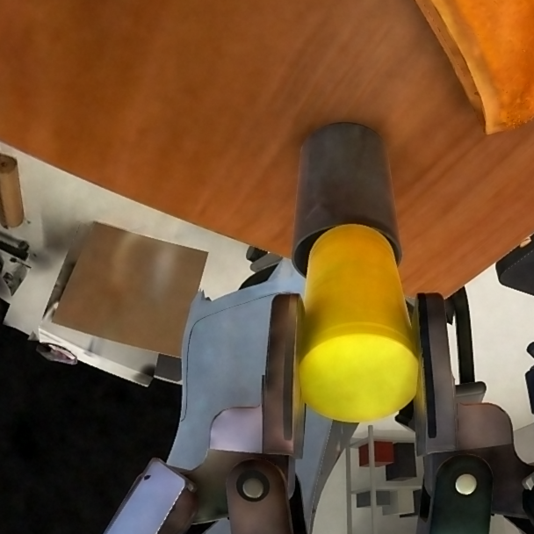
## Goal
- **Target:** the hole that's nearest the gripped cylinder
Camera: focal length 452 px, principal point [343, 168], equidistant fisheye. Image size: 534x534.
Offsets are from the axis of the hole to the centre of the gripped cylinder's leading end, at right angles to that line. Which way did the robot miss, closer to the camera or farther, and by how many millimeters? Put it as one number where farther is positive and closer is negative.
-18 mm

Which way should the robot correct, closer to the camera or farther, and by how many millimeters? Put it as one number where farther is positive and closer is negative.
+18 mm

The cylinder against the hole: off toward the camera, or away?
toward the camera

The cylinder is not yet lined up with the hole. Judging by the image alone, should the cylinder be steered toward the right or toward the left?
Toward the left

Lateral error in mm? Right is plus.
2 mm

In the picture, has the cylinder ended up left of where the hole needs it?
No

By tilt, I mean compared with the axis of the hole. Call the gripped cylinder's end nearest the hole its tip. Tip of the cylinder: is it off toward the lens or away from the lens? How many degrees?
Away from the lens, 26°
